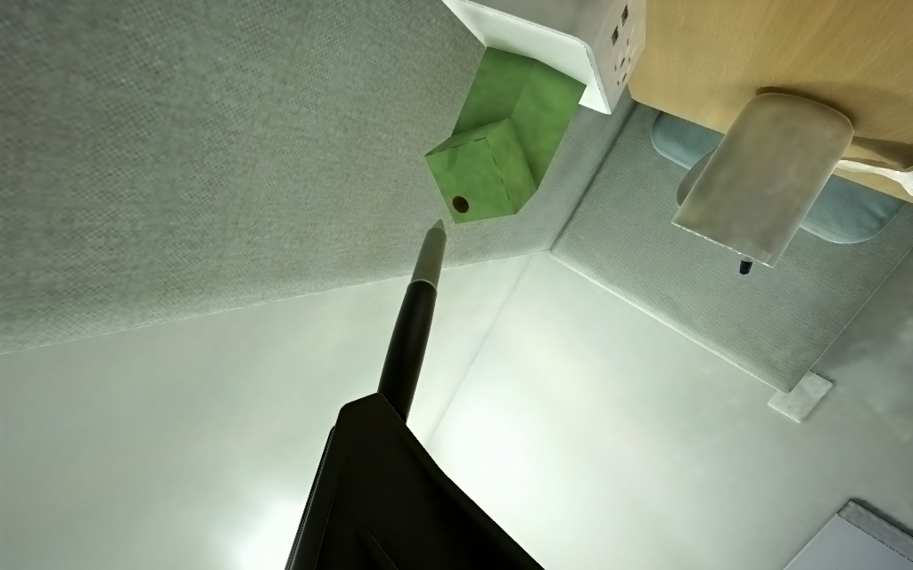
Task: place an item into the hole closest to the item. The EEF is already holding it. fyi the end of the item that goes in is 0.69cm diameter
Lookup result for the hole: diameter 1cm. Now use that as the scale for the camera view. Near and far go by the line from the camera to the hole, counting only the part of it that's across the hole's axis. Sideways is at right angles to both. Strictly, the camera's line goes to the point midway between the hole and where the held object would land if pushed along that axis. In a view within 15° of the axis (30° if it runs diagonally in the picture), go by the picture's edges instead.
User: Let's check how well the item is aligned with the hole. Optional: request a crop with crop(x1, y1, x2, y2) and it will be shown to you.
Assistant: crop(380, 160, 490, 270)
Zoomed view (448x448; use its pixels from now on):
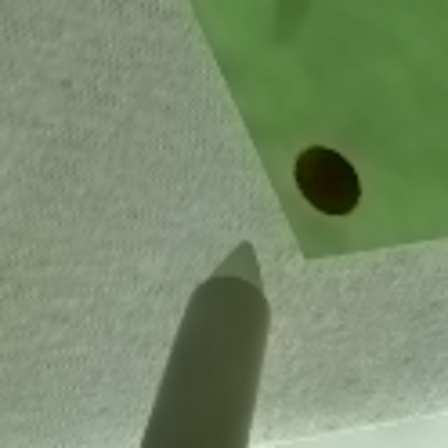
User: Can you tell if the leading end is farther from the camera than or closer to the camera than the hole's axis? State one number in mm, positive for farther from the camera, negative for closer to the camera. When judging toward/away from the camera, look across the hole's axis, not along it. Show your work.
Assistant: Leading end at (245, 248), hole at (327, 181)
Gap along the axis ≈ 16.8 mm
Pushed straight in, it lands at (312, 186)
Its miss has a component of 14.9 px farther from the camera
Scale that way ≈ 5.57 px/mm
Offset = 14.9 / 5.57 = 2.7 mm
Answer: +2.7
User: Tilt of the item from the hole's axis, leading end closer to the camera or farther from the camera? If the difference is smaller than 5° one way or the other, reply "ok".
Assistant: farther
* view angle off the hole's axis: 43°
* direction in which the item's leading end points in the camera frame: [0.08, -0.53, 0.84]
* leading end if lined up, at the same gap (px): (261, 243)
